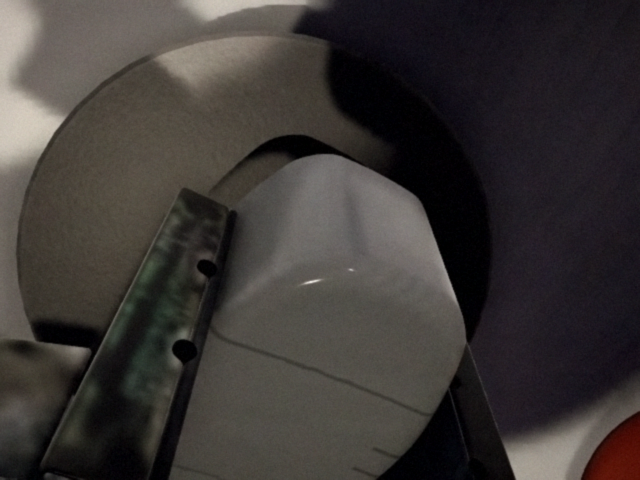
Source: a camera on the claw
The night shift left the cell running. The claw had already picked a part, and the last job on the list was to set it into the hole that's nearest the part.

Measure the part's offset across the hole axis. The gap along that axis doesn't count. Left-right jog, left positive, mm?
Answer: 3.2 mm
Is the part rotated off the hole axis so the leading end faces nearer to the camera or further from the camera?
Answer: nearer
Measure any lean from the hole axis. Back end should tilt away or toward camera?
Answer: toward
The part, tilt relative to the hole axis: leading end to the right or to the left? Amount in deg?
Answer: right, 6°
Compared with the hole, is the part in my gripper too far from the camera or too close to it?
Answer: It's too close to the camera.
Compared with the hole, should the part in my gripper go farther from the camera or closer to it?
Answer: It should go farther from the camera.
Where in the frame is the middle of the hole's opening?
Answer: (267, 284)
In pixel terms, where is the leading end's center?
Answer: (289, 298)
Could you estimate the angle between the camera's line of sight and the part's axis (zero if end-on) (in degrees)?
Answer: 40°
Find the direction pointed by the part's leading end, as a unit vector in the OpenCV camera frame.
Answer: [-0.02, -0.55, 0.83]
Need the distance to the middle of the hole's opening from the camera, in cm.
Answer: 8.4 cm
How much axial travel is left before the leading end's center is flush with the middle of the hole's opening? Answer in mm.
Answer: 9.3 mm
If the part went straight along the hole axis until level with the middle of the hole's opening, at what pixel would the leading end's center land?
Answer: (286, 274)
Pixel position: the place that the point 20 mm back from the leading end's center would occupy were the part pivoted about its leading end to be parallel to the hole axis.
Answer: (300, 377)
